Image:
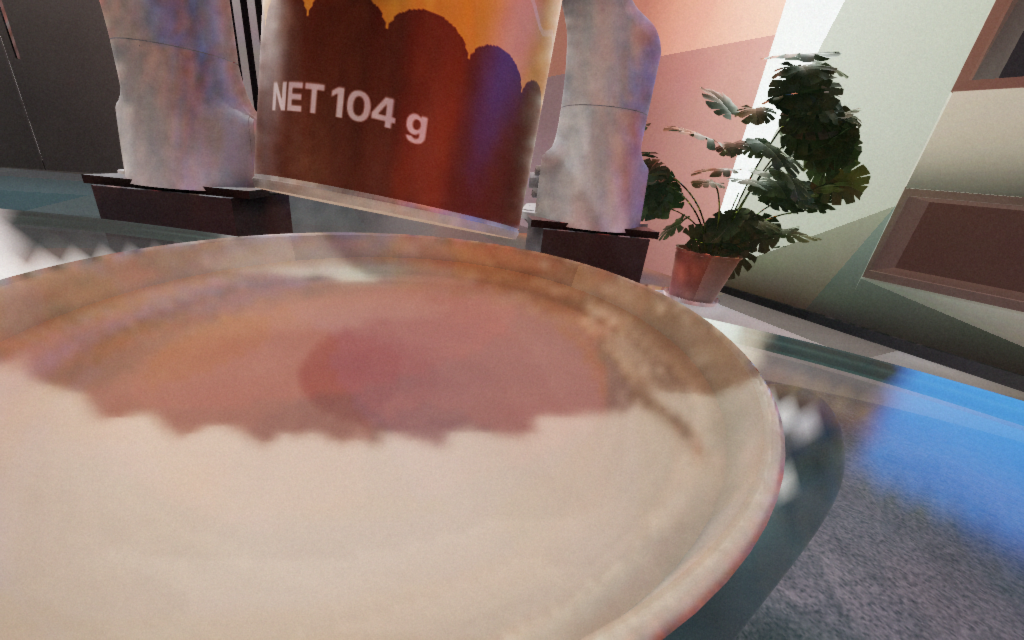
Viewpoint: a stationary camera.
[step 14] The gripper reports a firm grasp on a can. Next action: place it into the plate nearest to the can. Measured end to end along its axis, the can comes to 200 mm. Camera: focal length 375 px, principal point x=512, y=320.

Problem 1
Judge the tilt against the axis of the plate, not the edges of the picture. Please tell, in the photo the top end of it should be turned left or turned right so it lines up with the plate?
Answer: left

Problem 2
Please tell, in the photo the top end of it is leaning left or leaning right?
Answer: right

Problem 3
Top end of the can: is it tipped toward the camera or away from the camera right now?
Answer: away

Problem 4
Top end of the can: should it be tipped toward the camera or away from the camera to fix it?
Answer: toward

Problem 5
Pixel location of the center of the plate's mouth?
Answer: x=405, y=296

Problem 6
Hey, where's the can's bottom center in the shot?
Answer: x=399, y=216

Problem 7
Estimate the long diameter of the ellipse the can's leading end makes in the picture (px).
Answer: 270 px

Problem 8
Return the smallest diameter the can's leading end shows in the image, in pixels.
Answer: 3 px

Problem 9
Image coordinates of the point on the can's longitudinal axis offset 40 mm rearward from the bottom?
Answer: x=419, y=60

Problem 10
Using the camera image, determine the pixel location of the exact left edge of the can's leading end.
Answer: x=259, y=188

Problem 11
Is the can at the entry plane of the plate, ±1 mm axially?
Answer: No

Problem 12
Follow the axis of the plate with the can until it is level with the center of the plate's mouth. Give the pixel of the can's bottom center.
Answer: x=399, y=295

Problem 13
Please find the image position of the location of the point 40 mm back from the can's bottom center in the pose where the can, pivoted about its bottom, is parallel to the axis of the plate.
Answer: x=398, y=46
